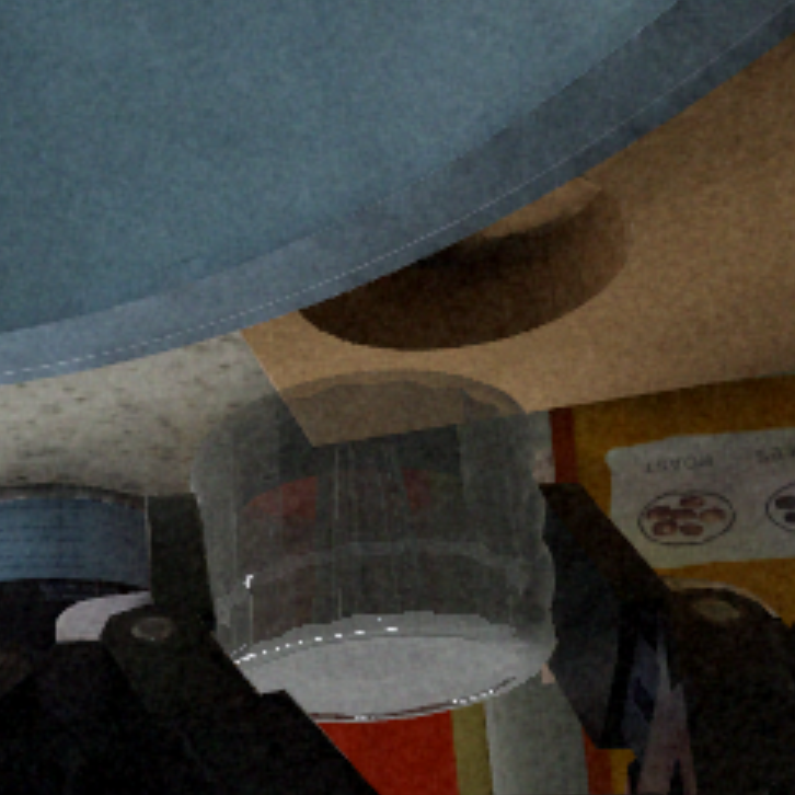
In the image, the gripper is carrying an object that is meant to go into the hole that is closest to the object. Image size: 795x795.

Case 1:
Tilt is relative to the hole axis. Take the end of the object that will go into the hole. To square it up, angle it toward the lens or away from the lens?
Toward the lens
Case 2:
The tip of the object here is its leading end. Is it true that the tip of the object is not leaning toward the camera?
Yes
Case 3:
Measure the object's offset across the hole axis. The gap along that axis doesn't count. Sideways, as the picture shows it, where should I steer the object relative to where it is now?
Further right
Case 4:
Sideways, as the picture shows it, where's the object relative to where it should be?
Too far left
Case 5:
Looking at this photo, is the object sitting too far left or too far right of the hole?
It's sitting too far left.
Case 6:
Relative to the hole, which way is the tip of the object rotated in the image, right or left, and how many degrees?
Left, 1.9 degrees
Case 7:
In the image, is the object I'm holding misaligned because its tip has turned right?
No
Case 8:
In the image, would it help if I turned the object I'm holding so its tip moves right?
Yes
